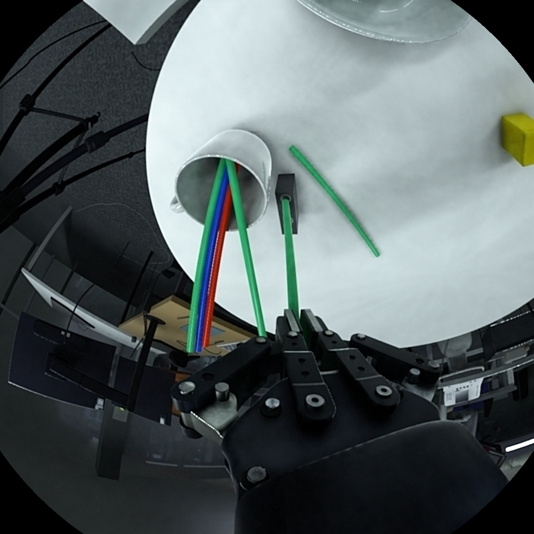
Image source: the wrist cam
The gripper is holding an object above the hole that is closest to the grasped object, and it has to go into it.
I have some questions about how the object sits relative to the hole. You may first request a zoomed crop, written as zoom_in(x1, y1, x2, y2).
zoom_in(230, 150, 330, 250)
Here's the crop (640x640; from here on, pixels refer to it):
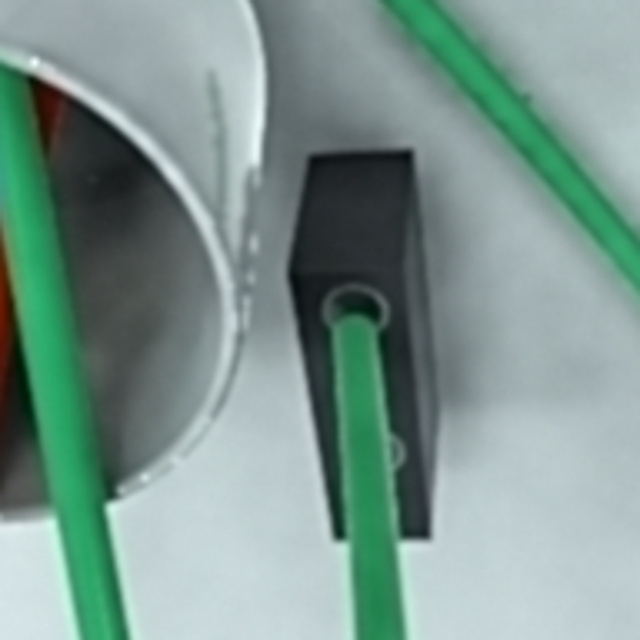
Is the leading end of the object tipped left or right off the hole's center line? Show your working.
Leading end at [354, 332]
50 mm back along its center line: [370, 528]
If it were straight, that would be at [329, 526]
The difference has a component of 41.1 px right
At about 6.33 px/mm, that's 41.1 / 6.33 = 6.5 mm
Its back end leans asin(6.5 / 50) = 7° that way, so its leading end points left
Final answer: left
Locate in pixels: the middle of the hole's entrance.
[355, 312]
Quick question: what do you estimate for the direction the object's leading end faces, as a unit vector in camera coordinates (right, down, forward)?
[0.01, -0.82, 0.58]
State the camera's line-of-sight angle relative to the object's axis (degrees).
38 deg
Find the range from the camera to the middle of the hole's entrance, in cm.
26.9 cm
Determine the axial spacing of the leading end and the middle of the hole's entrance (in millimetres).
6.0 mm
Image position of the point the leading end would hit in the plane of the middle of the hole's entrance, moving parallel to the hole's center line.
[356, 312]
